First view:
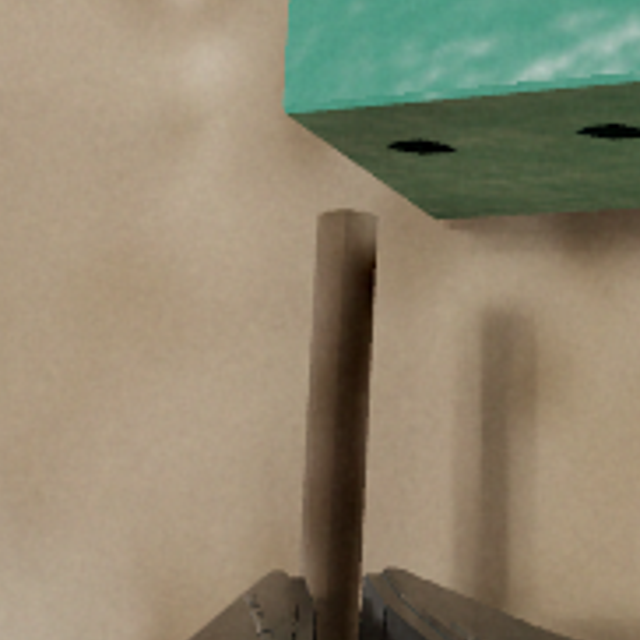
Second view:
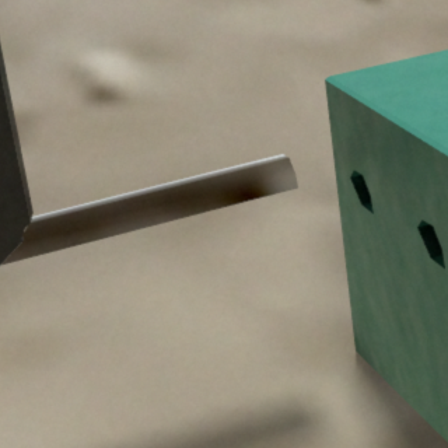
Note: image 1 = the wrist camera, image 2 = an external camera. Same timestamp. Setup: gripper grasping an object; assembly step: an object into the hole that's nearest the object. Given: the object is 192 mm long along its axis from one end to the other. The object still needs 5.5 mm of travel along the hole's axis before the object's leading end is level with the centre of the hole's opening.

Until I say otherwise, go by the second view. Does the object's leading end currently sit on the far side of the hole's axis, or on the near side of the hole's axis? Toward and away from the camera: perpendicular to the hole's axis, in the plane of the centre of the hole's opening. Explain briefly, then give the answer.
The second view: leading end at (290, 170), hole at (360, 189)
The first view: leading end at (349, 213), hole at (418, 147)
Let g be the gap along the axis, d the offset away from the second view's camera, and s the offset downward in the second view
s ≈ -3.4 mm
In the second view it looks 6.4 mm out along the axis: 0.94 g + 0.34 d = 6.4
In the first view it looks -5.1 mm across the axis (right is positive): -0.71 d + 0.71 s = -5.1
Solving: g = 5.4 mm, d = 3.8 mm
Answer: far side

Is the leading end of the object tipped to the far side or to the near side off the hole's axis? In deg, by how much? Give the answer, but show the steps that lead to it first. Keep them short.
If it were straight, the object would be seen about 72° from end-on
It's seen about 73° from end-on
Its rear end leans 73 - 72 = 1° to the far side, so its leading end points to the near side
Answer: 1° to the near side
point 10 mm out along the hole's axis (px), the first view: (412, 273)
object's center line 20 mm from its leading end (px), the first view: (335, 470)
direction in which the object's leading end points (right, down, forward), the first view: [0.05, -0.99, 0.10]
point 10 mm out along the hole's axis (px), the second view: (267, 212)
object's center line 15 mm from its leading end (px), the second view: (147, 206)
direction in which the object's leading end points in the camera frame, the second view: [0.93, -0.20, 0.30]
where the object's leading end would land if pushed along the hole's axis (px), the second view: (340, 158)
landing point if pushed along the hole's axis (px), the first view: (353, 144)
